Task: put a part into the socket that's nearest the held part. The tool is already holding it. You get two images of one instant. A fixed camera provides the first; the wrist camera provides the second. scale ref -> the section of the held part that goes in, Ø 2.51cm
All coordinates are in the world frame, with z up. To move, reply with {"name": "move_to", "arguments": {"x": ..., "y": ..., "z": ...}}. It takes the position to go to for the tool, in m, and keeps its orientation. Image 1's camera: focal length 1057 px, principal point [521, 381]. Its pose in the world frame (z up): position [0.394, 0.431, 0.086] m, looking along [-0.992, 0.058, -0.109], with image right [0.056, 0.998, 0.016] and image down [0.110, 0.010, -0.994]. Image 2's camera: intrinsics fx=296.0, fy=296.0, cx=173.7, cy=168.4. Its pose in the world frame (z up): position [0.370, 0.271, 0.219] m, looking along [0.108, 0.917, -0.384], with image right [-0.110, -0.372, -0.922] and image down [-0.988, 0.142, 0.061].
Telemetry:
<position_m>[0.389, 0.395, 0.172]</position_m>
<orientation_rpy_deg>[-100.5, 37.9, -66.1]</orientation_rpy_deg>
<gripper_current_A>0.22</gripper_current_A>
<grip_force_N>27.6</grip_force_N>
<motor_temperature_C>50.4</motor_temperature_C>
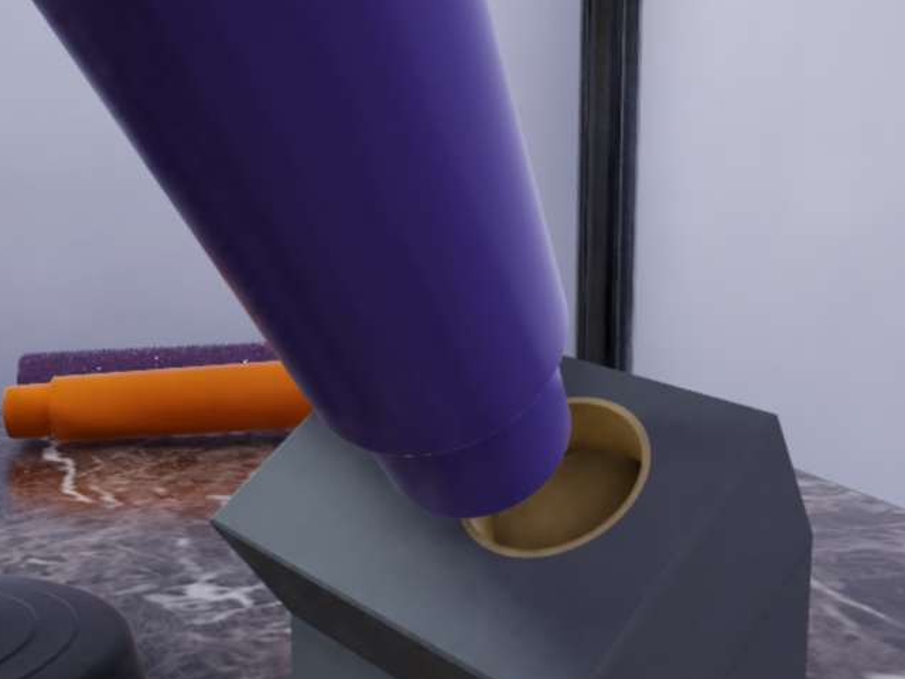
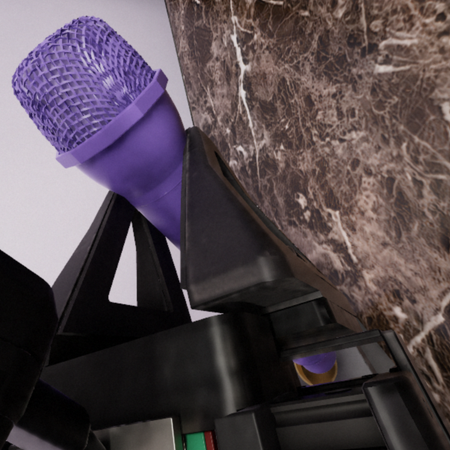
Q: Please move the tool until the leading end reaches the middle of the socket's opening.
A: {"name": "move_to", "arguments": {"x": 0.377, "y": 0.406, "z": 0.165}}

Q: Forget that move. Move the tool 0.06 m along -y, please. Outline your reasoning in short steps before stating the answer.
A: Now at [0.389, 0.395, 0.172]
Move by [0.000, -0.060, 0.000]
x: 0.389 + 0.000 = 0.389
y: 0.395 - 0.060 = 0.335
z: 0.172 + 0.000 = 0.172
Answer: {"name": "move_to", "arguments": {"x": 0.389, "y": 0.335, "z": 0.172}}
